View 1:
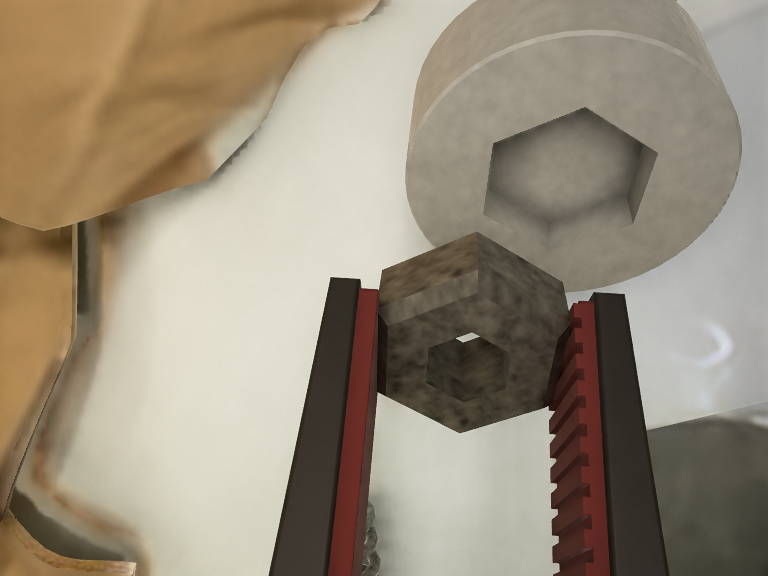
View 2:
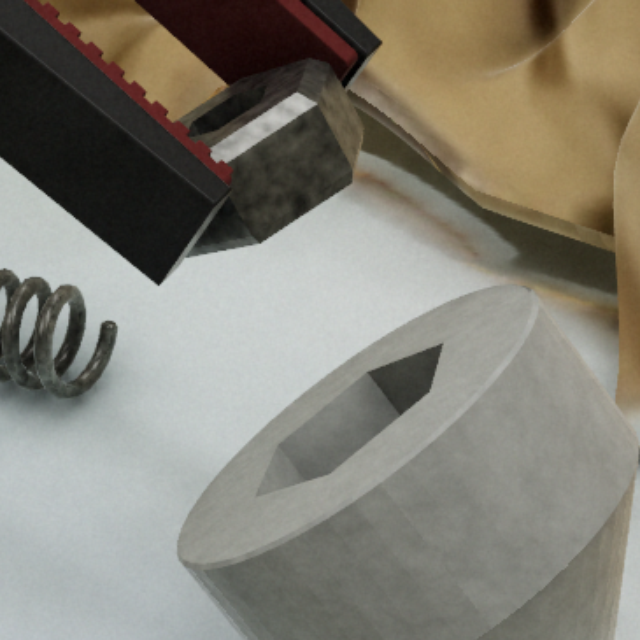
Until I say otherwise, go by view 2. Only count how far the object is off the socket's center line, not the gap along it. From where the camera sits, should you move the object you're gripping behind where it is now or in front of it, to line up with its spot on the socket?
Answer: In front
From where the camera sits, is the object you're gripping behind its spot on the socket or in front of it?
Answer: Behind
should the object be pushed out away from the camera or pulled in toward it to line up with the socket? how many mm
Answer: pulled in toward the camera, 16.3 mm
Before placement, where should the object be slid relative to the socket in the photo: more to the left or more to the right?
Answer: It should be slid more to the left.
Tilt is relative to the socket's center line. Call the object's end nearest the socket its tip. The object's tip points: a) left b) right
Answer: a
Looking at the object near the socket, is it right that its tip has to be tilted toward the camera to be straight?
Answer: Yes
